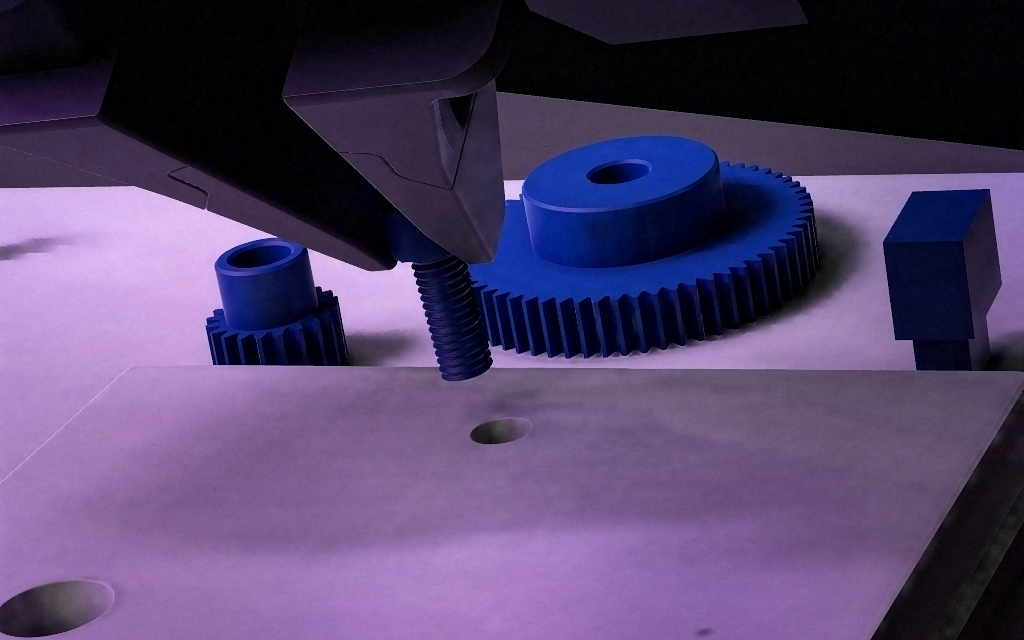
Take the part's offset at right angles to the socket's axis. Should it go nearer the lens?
Yes
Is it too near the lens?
No
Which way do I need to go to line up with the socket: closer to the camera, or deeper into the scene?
Closer to the camera.
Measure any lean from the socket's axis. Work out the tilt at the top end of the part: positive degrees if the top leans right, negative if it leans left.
-4°
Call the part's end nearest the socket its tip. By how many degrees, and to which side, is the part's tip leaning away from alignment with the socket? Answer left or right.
4 degrees, right
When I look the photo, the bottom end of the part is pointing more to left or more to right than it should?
right
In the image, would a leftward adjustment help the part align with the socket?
No
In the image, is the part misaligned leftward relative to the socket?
Yes
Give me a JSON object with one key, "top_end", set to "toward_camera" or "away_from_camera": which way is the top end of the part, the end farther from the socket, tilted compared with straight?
{"top_end": "away_from_camera"}
